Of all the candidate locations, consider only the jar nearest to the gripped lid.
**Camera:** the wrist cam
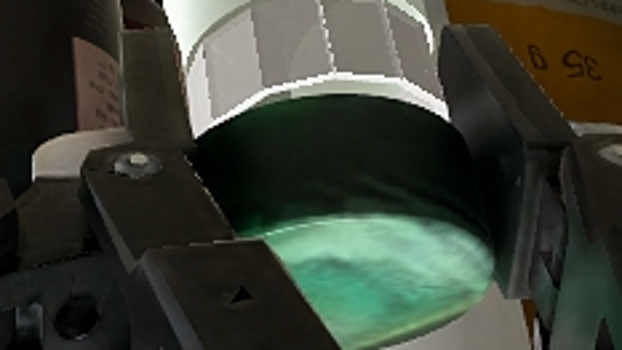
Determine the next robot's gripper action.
Shift the gripped lid 1.8 mm right and 2.7 mm to the far side. Then guide it straight on.
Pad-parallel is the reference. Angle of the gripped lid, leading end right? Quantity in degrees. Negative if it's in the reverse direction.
0
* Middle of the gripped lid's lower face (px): (316, 179)
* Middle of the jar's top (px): (324, 149)
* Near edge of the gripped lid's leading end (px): (298, 93)
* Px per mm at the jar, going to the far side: 3.8
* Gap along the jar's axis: 6.2 mm
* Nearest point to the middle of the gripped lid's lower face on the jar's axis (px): (331, 186)
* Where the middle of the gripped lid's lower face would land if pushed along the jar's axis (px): (309, 141)
